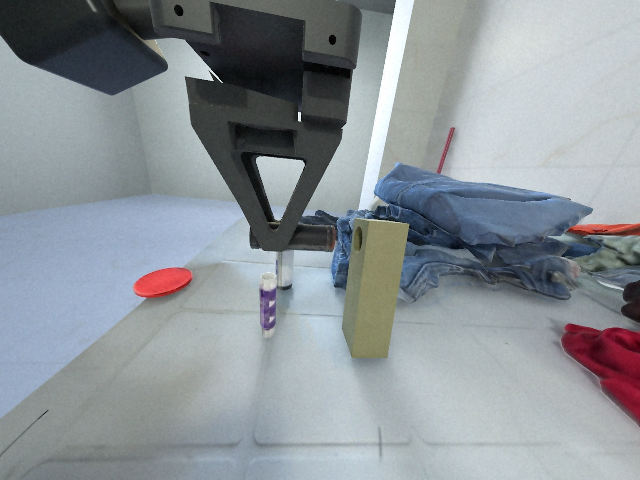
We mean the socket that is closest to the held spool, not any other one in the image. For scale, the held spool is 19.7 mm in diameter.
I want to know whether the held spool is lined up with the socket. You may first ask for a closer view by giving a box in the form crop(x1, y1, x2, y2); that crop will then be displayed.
crop(240, 190, 420, 370)
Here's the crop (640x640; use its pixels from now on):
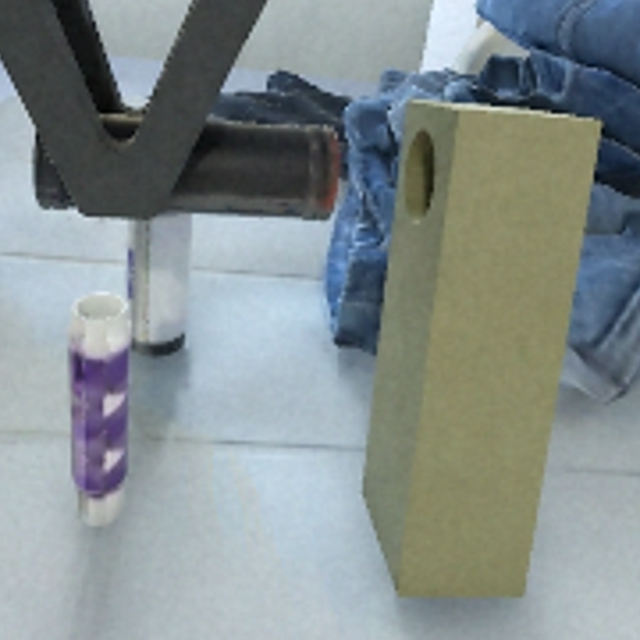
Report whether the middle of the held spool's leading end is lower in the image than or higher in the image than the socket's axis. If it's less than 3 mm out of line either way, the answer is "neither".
neither
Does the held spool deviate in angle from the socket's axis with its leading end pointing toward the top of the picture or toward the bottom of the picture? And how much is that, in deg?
1.1° up
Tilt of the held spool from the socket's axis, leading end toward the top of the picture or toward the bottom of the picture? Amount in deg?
1.1° up
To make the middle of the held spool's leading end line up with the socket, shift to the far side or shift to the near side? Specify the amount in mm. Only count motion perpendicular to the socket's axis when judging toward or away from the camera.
Hard to tell from this view: somewhere between 3 mm to the near side and 8 mm to the far side. A closer look or another angle would help.
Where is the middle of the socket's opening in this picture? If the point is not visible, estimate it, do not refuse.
(418, 176)
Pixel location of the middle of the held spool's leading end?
(329, 174)
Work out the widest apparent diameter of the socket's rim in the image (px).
94
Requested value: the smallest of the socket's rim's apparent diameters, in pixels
30
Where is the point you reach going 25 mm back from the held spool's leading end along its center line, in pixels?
(208, 168)
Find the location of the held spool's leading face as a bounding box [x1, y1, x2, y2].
[320, 127, 339, 222]
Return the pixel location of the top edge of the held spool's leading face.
(332, 127)
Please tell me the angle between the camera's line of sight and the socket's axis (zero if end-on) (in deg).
71.9
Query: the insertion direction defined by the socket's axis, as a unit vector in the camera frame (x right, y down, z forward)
[0.99, 0.07, 0.12]
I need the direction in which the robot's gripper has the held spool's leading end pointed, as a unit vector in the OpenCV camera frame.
[0.99, 0.05, 0.13]
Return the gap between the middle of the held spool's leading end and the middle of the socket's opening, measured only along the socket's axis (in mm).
21
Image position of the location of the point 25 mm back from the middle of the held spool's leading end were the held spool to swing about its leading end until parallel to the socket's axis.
(208, 165)
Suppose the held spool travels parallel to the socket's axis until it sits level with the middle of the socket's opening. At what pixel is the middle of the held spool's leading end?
(425, 181)
